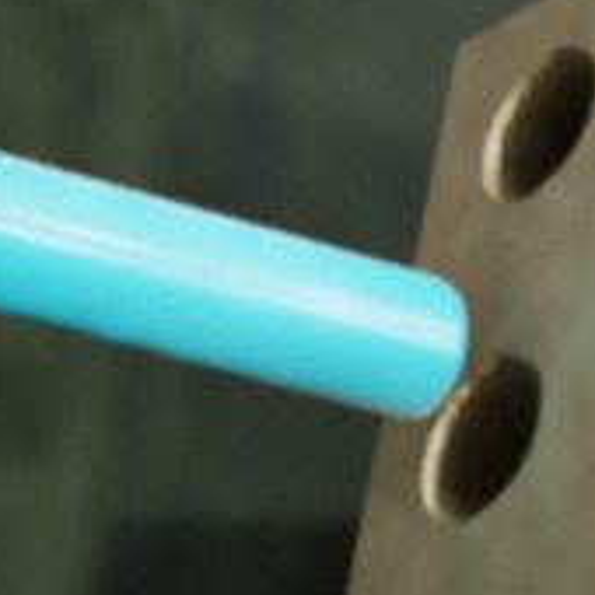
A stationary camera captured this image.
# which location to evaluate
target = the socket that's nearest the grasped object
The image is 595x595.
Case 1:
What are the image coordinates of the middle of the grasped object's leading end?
(433, 351)
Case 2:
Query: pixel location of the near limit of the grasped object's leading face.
(472, 369)
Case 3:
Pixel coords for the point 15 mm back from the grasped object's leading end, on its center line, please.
(170, 279)
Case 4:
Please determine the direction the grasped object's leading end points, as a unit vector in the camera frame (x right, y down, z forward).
[0.92, 0.27, 0.30]
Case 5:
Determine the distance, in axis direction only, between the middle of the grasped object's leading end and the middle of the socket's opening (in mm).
3
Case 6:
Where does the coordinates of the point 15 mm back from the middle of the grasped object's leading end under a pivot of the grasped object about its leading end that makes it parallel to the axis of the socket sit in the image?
(183, 216)
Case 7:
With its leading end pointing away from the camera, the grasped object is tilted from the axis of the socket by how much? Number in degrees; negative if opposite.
5.2
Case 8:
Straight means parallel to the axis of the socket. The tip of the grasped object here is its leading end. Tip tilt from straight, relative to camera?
5.2° away from the camera.
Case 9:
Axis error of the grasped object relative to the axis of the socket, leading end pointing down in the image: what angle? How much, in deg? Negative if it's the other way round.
-11.3
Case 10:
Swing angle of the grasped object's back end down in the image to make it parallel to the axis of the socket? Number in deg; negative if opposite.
-11.3
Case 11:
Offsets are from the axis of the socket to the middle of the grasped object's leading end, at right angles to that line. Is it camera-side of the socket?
No.
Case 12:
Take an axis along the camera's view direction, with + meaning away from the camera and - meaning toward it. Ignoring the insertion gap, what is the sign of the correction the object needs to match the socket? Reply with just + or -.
-
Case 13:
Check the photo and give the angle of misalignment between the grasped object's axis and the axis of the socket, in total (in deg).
12.5
